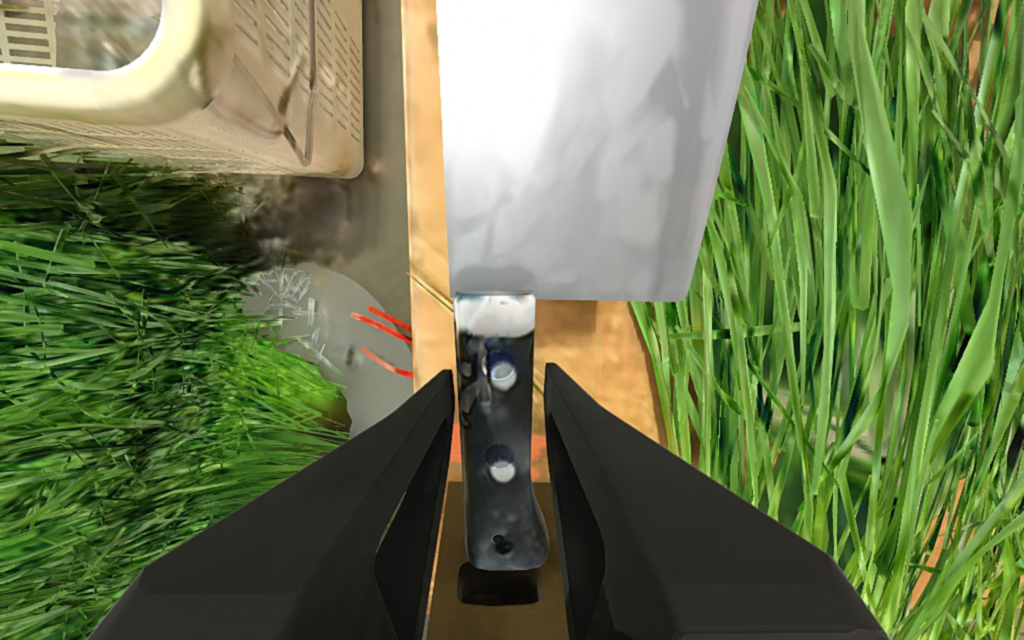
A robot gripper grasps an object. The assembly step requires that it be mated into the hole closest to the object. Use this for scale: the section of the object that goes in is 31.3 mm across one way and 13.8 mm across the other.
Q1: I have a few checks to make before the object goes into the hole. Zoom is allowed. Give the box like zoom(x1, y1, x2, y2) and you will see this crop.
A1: zoom(310, 240, 710, 640)
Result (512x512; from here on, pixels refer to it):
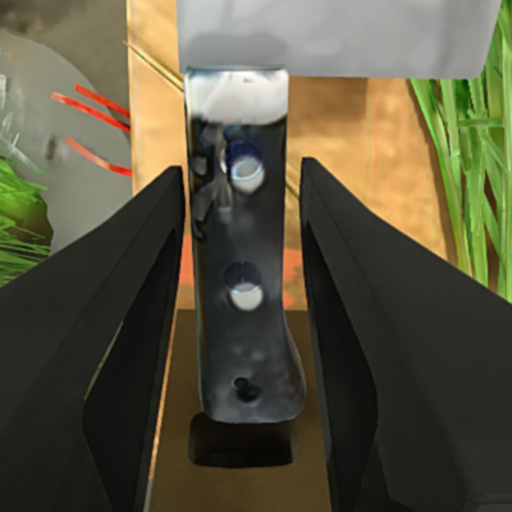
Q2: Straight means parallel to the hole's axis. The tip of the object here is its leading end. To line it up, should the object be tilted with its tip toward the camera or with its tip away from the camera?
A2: Tilt it 12° with its tip away from the camera.
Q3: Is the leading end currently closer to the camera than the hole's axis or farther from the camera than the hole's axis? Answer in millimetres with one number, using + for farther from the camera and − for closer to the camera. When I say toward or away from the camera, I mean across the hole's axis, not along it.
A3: 2
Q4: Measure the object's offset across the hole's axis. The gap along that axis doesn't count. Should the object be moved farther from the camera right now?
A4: No
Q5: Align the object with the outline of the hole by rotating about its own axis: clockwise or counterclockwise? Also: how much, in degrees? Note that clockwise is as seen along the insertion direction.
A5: 1 degree counterclockwise
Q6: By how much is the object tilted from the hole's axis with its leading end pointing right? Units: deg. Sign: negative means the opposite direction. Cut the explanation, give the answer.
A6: -3
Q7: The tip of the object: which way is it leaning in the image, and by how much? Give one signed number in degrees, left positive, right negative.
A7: 3°
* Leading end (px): (245, 410)
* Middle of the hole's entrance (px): (243, 438)
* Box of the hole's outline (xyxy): [187, 410, 297, 468]
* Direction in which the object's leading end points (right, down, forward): [-0.10, 0.94, 0.33]
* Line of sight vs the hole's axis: 22 degrees
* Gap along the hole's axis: 12 mm
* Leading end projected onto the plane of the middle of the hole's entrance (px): (244, 431)
